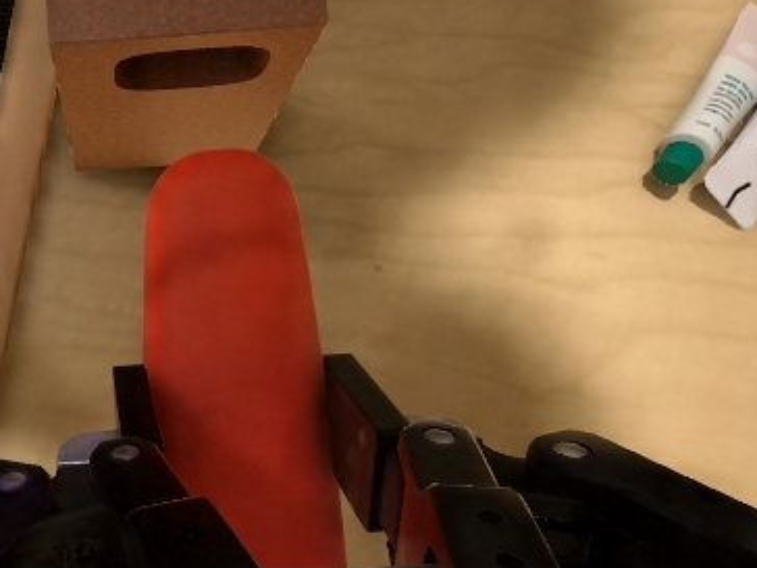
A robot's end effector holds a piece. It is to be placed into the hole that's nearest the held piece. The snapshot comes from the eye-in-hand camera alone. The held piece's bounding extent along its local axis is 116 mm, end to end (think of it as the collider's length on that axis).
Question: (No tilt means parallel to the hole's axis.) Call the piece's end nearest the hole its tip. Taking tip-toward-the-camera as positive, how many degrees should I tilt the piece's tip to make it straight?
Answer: 3 degrees
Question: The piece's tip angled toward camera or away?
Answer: away
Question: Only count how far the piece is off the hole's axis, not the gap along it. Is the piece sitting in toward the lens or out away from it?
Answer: in
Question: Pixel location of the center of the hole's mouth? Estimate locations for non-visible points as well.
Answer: (190, 69)
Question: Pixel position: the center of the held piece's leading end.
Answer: (215, 156)
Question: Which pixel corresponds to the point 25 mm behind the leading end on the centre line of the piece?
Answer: (222, 264)
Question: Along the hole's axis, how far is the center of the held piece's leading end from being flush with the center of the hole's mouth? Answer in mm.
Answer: 21.3 mm
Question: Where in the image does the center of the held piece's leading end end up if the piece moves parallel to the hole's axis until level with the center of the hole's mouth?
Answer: (208, 63)
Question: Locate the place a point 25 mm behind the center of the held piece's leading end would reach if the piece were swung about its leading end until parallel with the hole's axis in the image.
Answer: (222, 265)
